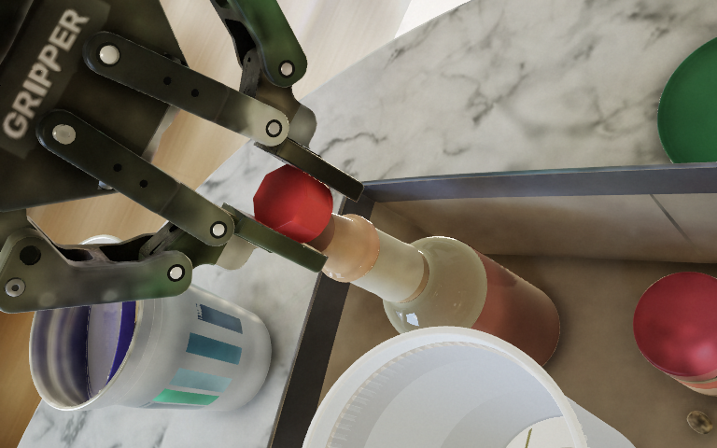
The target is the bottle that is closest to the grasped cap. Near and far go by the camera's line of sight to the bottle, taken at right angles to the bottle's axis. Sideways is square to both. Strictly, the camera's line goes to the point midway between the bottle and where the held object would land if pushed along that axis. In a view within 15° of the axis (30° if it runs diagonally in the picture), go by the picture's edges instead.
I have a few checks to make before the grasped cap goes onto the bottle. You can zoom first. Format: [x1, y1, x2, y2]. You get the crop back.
[260, 150, 380, 270]
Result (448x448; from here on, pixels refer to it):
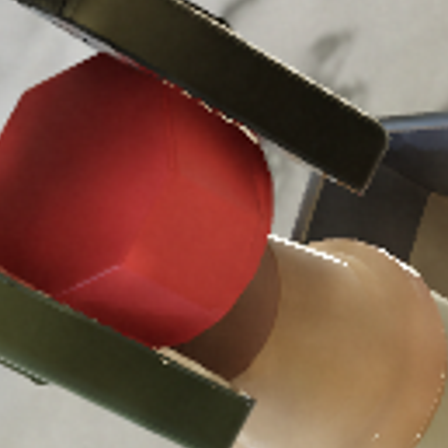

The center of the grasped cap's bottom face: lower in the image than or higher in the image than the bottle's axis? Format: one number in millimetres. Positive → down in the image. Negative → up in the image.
-5

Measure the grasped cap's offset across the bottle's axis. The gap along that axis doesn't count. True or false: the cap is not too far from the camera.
True

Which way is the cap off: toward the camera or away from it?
Toward the camera, 3 mm.

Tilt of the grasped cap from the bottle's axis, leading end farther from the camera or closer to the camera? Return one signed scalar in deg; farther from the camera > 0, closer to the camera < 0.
-1.1

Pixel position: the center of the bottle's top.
(207, 307)

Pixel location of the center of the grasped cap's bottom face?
(173, 230)

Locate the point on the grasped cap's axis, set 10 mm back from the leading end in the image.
(106, 194)

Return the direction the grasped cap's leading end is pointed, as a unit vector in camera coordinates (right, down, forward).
[0.58, 0.32, 0.75]

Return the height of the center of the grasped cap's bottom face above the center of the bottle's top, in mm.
13

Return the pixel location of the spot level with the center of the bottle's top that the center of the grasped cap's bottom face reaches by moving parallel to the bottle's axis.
(252, 272)
